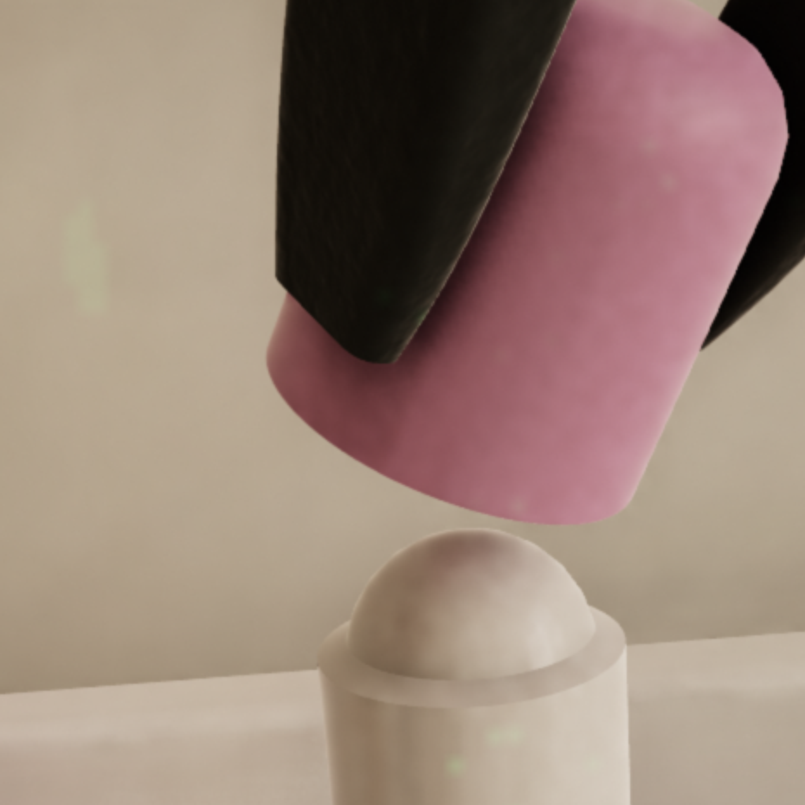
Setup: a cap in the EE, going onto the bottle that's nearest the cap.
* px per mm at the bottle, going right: 10.4
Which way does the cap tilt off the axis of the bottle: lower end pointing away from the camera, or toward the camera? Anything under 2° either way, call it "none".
away
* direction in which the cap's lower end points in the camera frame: [-0.36, 0.80, 0.48]
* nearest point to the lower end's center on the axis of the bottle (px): (457, 417)
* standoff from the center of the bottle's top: 12 mm
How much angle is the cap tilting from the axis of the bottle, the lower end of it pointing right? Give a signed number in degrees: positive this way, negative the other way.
-24
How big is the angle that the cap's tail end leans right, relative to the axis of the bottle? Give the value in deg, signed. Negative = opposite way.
24
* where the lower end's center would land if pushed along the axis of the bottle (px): (460, 536)
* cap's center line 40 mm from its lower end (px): (619, 6)
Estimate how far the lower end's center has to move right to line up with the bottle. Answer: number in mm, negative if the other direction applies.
0
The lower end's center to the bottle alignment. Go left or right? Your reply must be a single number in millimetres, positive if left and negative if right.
0
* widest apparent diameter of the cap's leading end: 394 px
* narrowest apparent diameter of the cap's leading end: 151 px
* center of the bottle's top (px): (464, 535)
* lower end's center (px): (452, 418)
